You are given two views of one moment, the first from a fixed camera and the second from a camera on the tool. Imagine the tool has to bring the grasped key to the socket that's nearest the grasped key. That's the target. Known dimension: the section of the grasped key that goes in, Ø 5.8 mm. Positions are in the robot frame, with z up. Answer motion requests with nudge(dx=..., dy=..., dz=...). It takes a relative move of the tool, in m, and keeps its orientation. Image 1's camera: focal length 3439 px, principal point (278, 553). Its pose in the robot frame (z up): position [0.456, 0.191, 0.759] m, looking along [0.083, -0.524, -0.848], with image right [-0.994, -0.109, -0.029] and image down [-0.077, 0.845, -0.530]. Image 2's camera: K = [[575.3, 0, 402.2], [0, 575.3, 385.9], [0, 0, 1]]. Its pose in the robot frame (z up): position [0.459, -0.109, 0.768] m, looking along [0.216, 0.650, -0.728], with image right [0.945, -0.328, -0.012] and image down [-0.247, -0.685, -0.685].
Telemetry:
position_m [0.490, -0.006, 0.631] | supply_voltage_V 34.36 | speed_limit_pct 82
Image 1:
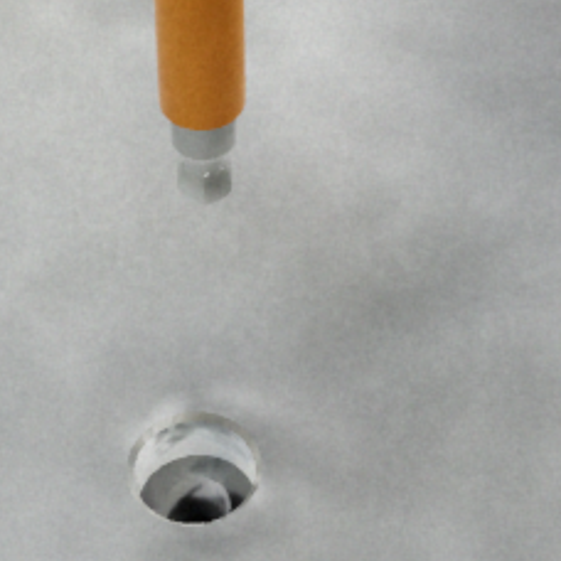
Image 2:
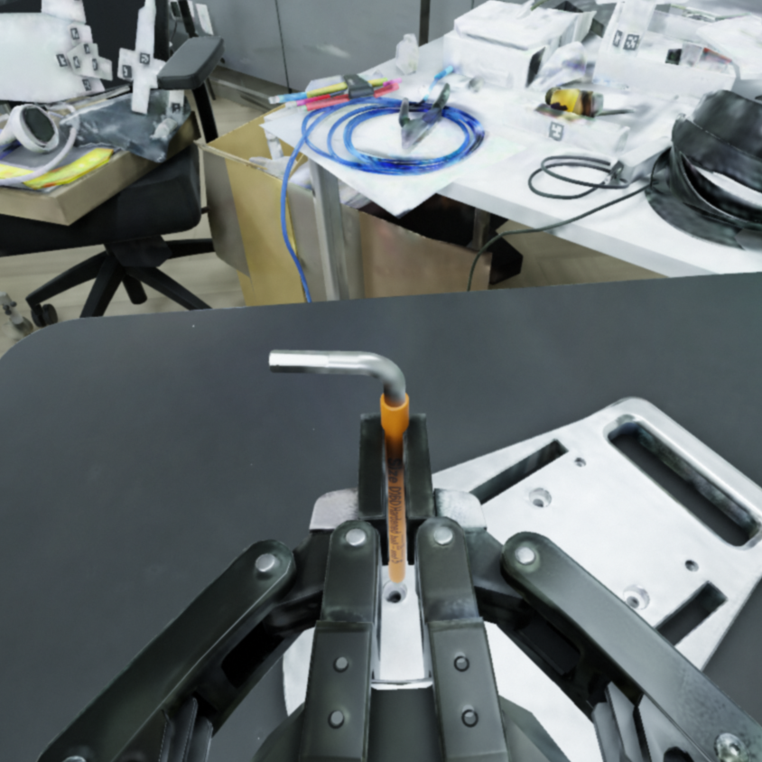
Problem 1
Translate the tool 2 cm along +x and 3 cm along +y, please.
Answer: nudge(dx=0.020, dy=0.030, dz=0.000)
